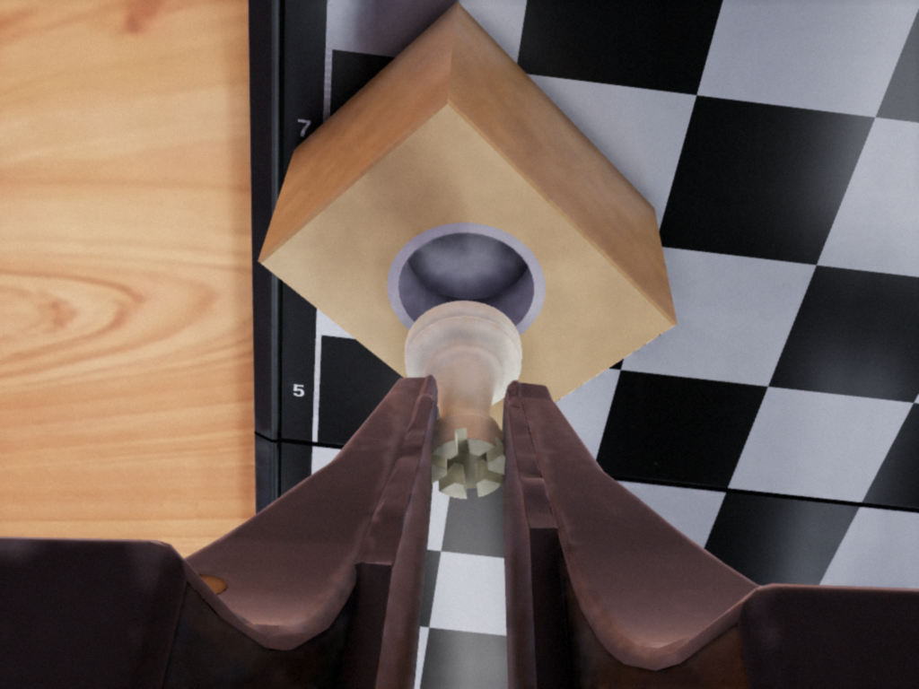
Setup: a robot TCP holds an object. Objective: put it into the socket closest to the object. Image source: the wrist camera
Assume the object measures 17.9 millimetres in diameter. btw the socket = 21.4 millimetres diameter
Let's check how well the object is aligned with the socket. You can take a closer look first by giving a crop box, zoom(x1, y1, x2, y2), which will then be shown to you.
zoom(290, 180, 680, 570)
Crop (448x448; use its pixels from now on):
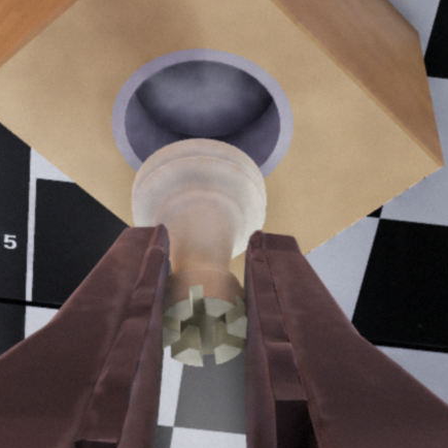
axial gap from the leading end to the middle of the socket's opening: 9 mm
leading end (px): (198, 192)
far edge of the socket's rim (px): (198, 186)
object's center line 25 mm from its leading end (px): (202, 319)
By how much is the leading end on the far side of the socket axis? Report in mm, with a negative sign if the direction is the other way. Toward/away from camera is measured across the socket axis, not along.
5
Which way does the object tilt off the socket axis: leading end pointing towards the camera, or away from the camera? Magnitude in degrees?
away, 3°
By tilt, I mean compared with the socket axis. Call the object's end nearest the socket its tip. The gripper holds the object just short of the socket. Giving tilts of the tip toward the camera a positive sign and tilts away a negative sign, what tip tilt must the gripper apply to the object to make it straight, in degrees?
+3°
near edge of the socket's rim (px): (206, 60)
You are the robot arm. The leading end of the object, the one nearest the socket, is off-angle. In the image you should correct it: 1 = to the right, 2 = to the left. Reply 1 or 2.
1
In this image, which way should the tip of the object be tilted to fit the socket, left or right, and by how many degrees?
Right, 3 degrees
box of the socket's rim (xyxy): [125, 60, 280, 186]
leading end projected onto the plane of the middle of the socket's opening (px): (200, 153)
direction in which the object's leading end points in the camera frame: [-0.02, -0.60, 0.80]
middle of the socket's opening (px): (202, 126)
